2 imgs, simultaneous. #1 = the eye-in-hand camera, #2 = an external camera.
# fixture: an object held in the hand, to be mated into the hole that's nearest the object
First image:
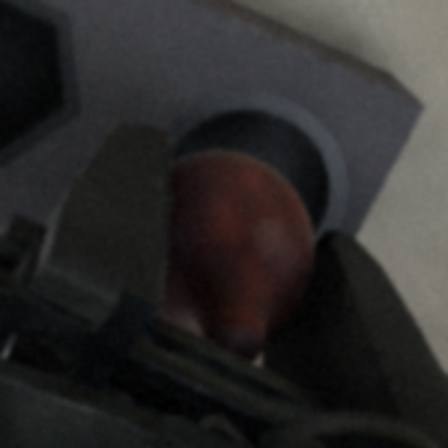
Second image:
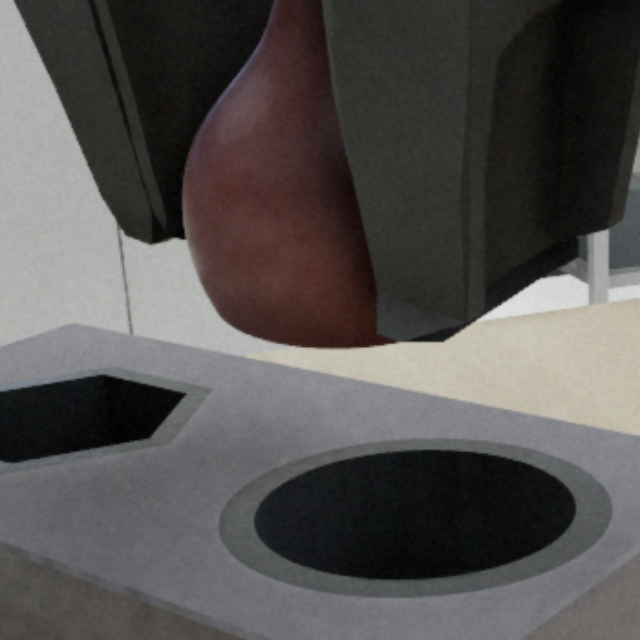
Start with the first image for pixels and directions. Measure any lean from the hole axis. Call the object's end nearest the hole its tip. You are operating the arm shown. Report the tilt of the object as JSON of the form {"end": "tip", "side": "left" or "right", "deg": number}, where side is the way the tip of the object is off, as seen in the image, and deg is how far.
{"end": "tip", "side": "left", "deg": 3}
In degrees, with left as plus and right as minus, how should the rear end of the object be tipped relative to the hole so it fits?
+3°
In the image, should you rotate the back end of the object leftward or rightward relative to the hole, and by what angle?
Leftward, 3°
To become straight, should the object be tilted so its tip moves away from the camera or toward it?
It should be tilted so its tip moves away from the camera.
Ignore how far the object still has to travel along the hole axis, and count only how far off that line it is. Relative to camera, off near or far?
Near
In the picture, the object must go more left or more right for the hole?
More right
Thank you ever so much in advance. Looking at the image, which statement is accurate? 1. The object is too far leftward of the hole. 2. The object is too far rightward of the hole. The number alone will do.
1
